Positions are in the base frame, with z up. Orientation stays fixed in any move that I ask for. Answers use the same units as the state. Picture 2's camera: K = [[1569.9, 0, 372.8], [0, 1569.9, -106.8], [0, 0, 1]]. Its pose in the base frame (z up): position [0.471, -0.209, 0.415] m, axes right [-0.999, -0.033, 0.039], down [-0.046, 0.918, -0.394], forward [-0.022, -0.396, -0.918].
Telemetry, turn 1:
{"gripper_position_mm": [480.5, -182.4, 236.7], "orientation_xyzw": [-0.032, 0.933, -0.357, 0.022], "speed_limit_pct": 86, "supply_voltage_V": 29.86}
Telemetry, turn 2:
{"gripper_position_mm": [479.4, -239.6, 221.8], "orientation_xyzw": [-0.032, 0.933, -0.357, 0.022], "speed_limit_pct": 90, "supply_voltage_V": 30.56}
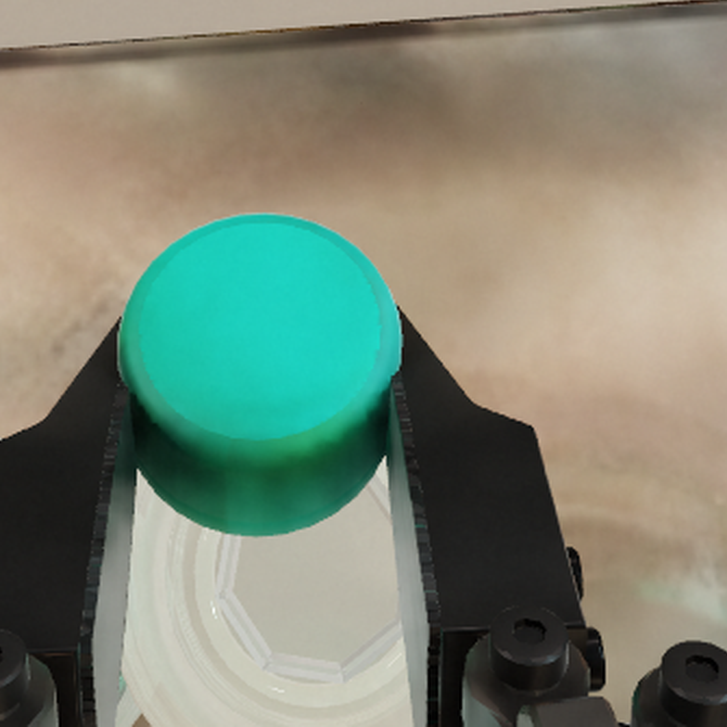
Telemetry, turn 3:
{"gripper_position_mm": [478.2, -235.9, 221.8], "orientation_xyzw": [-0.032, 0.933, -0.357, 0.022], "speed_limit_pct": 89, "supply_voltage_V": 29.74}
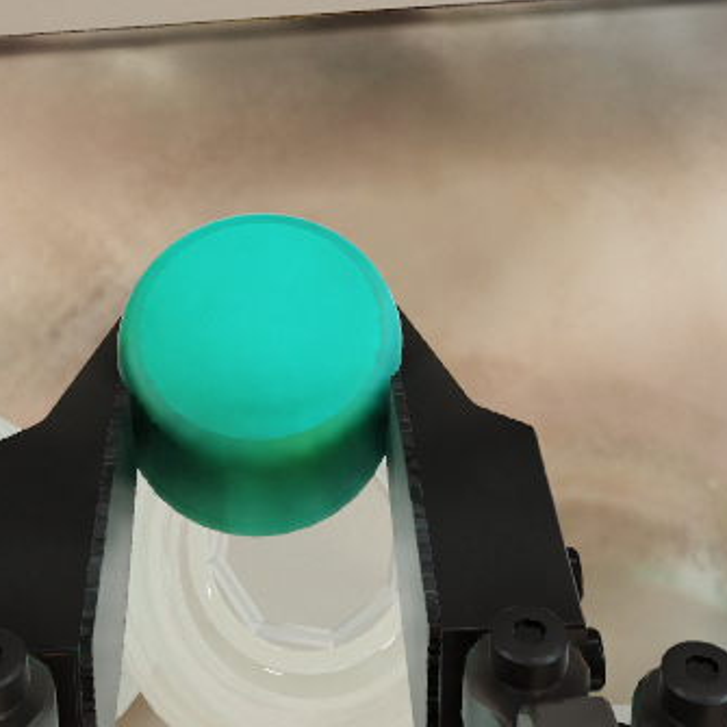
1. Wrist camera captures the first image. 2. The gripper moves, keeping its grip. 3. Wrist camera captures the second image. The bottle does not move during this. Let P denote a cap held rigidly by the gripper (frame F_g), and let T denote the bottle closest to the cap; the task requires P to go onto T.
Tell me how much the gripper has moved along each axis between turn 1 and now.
[-2.3, -53.5, -14.9]
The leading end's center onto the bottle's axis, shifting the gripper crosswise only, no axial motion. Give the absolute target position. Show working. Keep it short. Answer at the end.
Now at [478.2, -235.9, 221.8]
Move by [-6.4, 13.4, 0.0]
x: 478.2 - 6.4 = 471.8
y: -235.9 + 13.4 = -222.5
z: 221.8 + 0.0 = 221.8
=> [471.8, -222.5, 221.8]
